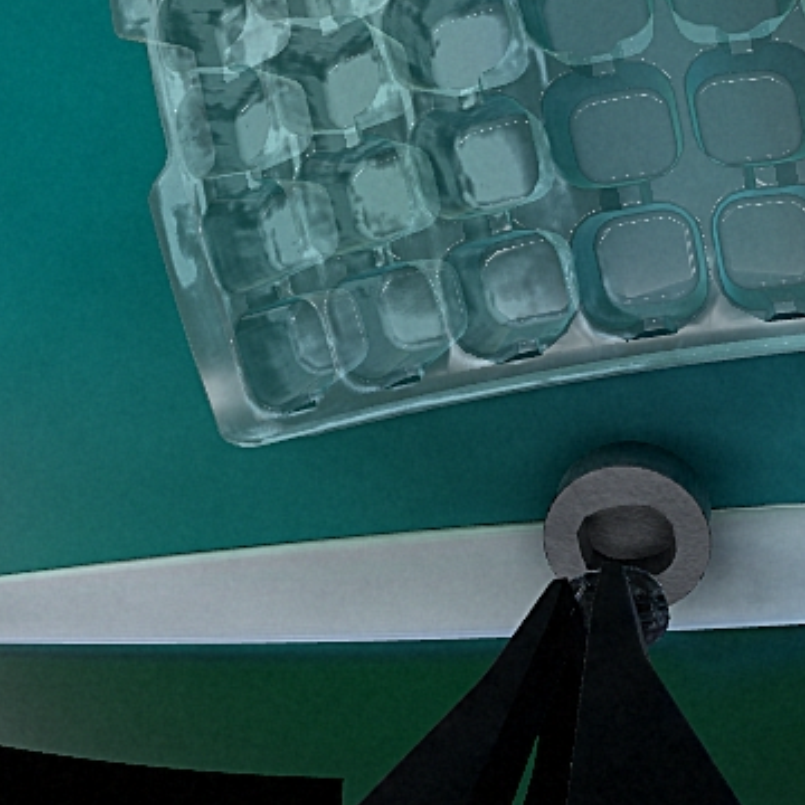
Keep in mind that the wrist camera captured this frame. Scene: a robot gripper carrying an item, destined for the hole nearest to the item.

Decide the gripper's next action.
Tilt the item's rear end 7° away from the camera, pivoting on its leading end. Move the item 4 mm away from the camera. Then guide it straight in.
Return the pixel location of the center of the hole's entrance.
(626, 544)
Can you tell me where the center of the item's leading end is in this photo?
(612, 612)
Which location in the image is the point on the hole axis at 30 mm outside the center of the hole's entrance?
(613, 605)
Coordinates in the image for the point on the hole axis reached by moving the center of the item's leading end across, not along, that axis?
(609, 624)
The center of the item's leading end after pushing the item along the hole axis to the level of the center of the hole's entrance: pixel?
(629, 533)
